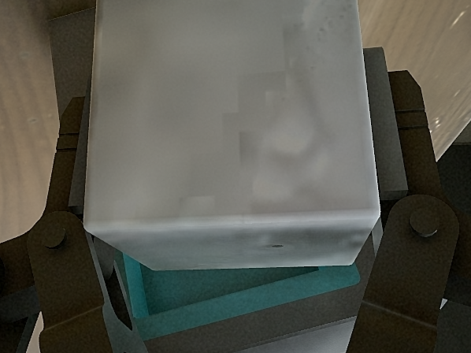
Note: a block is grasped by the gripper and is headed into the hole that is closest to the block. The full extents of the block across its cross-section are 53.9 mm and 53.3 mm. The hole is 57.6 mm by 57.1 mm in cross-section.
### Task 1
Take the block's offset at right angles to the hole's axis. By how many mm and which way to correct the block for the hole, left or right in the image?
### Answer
12.9 mm left
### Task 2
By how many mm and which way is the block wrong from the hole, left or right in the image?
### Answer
12.9 mm right
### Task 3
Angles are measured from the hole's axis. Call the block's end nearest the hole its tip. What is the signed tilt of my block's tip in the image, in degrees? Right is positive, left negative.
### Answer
3°
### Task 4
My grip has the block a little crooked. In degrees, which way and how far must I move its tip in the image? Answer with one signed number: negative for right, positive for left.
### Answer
3°
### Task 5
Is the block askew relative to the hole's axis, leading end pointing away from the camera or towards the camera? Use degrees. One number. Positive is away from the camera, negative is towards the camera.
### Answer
10
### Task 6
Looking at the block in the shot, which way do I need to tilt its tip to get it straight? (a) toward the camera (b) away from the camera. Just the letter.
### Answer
a
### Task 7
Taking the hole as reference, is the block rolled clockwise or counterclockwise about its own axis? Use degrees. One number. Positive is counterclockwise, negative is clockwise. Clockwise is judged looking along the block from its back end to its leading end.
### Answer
-14
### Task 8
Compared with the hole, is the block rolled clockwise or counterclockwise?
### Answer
clockwise
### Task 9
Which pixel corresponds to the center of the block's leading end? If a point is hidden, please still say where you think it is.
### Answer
(246, 173)
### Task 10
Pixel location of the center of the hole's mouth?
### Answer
(208, 205)
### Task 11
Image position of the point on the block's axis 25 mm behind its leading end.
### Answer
(237, 141)
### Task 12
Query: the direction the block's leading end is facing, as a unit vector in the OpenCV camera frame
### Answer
[0.18, 0.31, 0.93]
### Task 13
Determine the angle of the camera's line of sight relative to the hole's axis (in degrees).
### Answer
27
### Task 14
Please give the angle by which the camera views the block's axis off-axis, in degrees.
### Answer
18
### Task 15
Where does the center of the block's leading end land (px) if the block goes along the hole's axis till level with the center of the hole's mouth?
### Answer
(250, 198)
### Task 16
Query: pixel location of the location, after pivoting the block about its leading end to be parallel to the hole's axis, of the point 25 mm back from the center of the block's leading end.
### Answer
(238, 124)
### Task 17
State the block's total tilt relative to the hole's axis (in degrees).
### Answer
11
